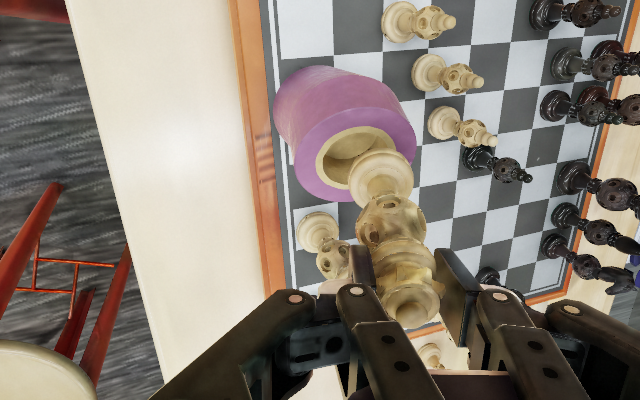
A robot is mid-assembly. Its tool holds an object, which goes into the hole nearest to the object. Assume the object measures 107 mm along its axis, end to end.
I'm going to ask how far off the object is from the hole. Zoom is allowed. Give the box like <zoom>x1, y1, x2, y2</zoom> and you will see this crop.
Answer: <zoom>230, 10, 620, 400</zoom>
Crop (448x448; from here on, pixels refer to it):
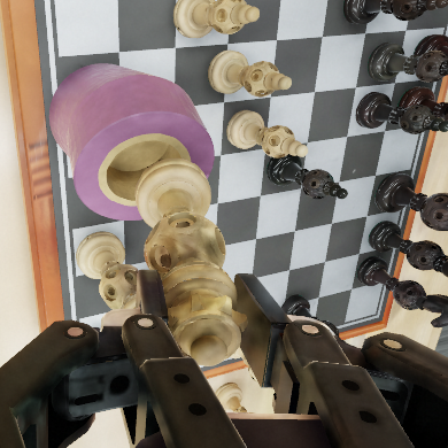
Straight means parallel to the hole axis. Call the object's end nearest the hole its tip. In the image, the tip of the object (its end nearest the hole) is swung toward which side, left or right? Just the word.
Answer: right
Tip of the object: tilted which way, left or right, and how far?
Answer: 2.4° to the right
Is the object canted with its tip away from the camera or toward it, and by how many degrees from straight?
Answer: Tip away from the camera, 20.5°
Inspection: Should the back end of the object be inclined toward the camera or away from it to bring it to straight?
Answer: The back end should be inclined 20.5° away from the camera.
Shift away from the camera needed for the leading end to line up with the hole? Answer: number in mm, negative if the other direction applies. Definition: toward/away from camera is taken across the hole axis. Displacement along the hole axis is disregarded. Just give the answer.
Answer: 0.6
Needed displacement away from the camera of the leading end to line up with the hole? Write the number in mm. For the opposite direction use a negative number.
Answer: 0.6
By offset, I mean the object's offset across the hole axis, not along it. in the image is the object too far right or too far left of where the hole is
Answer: too far right
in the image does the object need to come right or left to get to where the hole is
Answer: left
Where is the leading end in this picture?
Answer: [172, 192]
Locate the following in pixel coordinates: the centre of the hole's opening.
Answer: [145, 172]
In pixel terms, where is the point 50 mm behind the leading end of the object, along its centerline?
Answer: [188, 247]
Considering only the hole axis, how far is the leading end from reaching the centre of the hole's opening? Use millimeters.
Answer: 20.5 mm
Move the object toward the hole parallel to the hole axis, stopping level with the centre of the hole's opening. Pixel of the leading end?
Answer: [161, 165]
